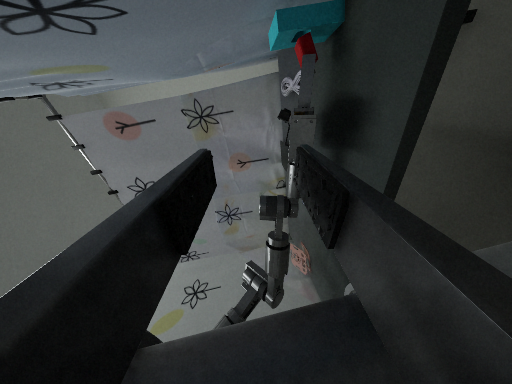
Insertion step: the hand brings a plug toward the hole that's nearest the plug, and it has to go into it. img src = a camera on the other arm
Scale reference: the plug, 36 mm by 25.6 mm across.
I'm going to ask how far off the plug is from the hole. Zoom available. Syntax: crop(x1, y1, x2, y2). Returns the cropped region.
crop(250, 0, 350, 100)
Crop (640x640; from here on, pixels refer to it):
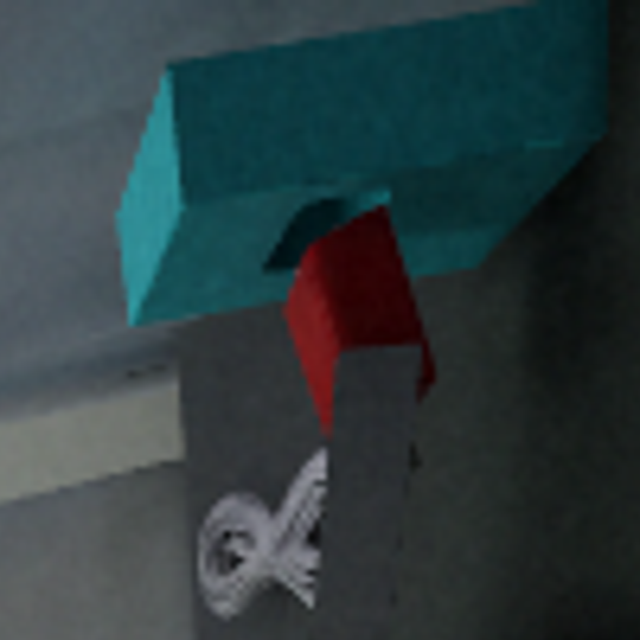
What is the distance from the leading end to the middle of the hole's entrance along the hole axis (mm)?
6.4 mm
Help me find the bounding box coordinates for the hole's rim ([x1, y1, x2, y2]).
[257, 186, 397, 275]
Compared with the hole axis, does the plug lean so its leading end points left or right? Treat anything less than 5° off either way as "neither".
left
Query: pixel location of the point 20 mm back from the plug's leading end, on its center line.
(354, 330)
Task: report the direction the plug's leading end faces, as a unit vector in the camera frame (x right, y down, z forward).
[-0.43, -0.86, -0.26]
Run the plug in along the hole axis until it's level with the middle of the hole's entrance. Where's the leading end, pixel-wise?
(329, 230)
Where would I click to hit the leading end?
(331, 257)
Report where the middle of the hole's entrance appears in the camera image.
(323, 233)
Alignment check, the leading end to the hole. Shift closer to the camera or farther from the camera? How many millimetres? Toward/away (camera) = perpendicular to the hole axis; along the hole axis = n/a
Hard to tell from this view: somewhere between 10.0 mm closer and 7.0 mm farther. I'd look again from closer, or from another side.
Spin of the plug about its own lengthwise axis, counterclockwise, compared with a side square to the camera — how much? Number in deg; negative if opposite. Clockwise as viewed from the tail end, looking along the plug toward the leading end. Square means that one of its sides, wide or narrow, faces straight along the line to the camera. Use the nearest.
-21
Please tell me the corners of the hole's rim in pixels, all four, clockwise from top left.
(301, 202), (397, 186), (343, 260), (257, 275)
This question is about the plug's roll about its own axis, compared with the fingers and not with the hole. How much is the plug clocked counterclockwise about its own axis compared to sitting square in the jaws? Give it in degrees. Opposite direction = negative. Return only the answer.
-12
